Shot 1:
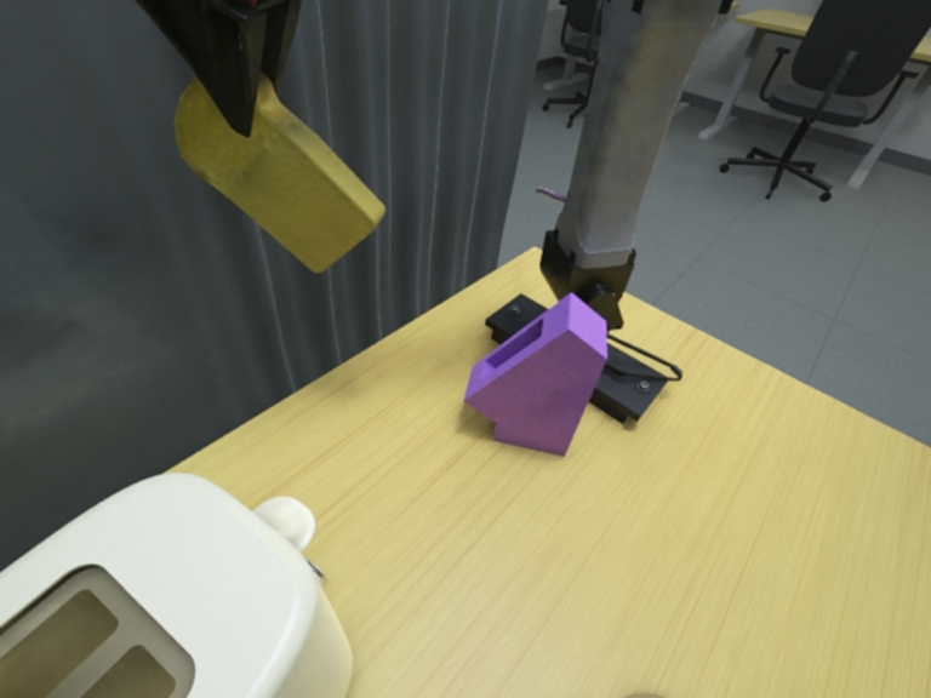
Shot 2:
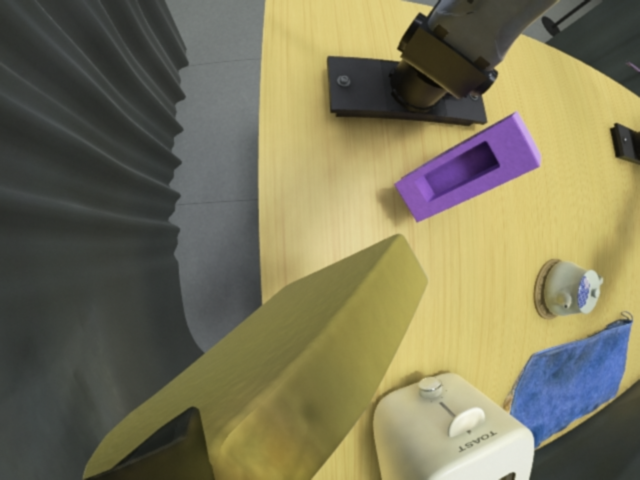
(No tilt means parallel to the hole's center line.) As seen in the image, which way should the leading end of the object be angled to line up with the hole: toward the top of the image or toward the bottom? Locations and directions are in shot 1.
top
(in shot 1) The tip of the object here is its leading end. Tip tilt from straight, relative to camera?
8° away from the camera.
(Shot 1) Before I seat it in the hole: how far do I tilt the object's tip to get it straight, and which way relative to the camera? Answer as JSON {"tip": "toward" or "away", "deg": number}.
{"tip": "toward", "deg": 8}
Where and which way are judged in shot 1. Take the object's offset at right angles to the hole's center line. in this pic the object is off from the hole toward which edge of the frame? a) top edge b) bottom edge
b
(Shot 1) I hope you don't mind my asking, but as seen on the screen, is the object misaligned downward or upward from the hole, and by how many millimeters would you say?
Downward, 6.7 mm
